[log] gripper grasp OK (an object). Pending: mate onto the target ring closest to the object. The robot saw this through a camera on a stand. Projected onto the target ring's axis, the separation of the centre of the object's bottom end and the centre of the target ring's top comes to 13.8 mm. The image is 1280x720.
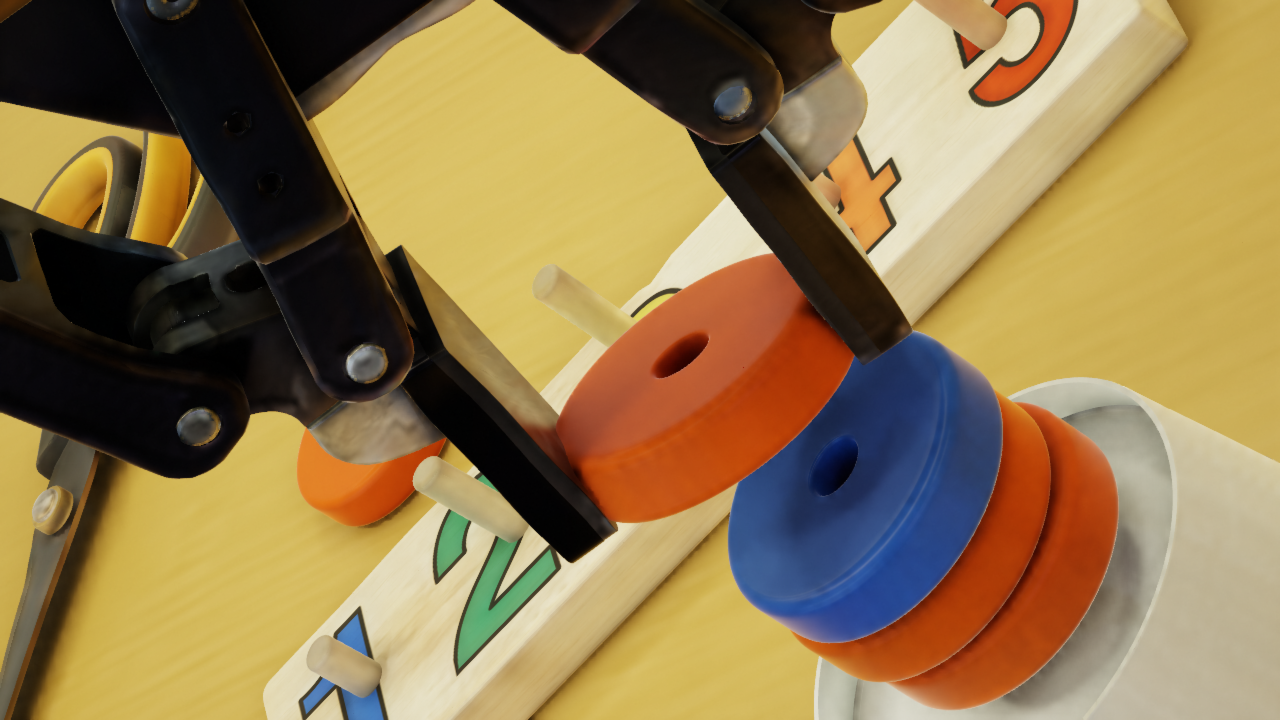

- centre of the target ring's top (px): [832, 465]
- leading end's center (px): [729, 418]
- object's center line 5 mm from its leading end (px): [704, 386]
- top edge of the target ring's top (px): [919, 330]
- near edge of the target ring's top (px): [907, 513]
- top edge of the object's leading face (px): [851, 314]
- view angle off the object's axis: 68°
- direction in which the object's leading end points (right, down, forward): [0.57, 0.74, 0.35]
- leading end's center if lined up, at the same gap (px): [747, 410]
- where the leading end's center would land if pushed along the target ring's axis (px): [814, 473]
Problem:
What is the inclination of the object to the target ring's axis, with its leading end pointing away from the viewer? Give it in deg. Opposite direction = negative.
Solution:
-8
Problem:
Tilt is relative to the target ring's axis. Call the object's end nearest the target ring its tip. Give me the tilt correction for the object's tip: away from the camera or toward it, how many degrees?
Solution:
Away from the camera, 8°
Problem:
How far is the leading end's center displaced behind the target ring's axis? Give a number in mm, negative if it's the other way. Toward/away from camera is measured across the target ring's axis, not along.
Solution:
2.4
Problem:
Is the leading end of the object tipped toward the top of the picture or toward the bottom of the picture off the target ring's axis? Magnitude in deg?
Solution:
down, 18°
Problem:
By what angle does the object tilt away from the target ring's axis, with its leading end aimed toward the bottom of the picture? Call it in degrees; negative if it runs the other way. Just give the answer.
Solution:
18
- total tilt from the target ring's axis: 20°
